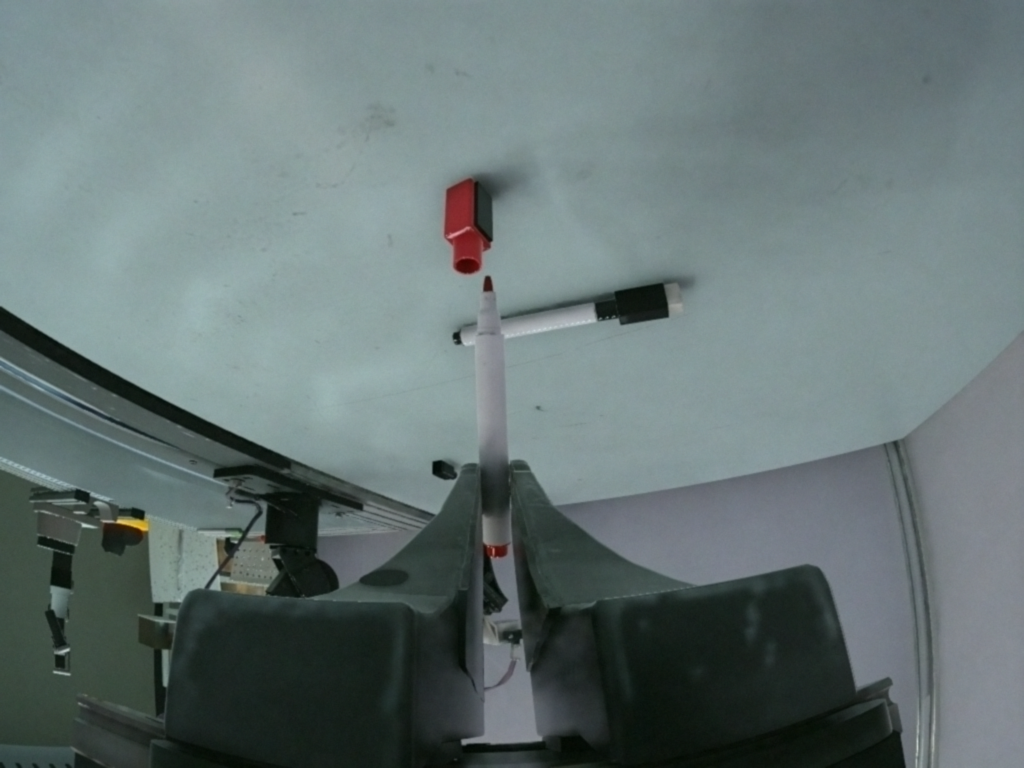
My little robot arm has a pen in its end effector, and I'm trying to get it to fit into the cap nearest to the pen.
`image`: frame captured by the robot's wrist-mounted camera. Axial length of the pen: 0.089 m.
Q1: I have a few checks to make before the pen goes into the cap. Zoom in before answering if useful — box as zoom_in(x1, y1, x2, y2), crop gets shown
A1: zoom_in(410, 240, 540, 370)
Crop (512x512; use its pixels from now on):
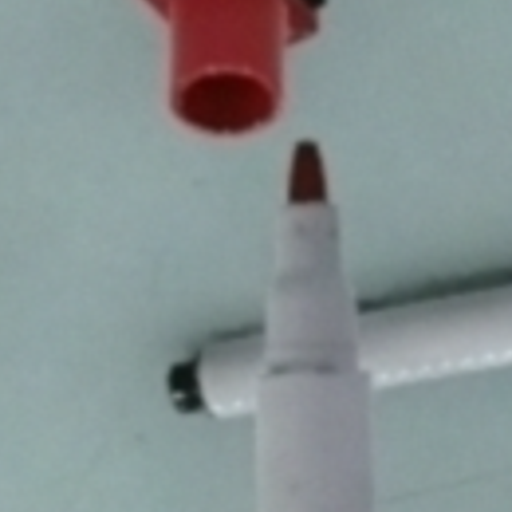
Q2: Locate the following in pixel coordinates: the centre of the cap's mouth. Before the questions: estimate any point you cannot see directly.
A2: (226, 102)
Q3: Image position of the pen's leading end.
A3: (306, 140)
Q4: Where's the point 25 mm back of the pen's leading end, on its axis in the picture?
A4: (316, 461)
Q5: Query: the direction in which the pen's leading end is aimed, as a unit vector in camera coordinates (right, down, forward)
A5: [-0.03, -1.00, -0.08]
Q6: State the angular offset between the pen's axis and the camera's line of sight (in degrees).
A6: 81°
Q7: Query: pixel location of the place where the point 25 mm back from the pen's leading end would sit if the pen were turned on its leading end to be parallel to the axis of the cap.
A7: (314, 417)
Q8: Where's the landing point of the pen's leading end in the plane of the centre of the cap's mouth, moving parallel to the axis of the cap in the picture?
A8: (305, 104)
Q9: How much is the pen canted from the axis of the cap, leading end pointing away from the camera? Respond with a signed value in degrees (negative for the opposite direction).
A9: -30
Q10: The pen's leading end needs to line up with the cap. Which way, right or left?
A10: left
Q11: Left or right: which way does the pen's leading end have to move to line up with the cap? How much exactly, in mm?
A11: left, 6.2 mm
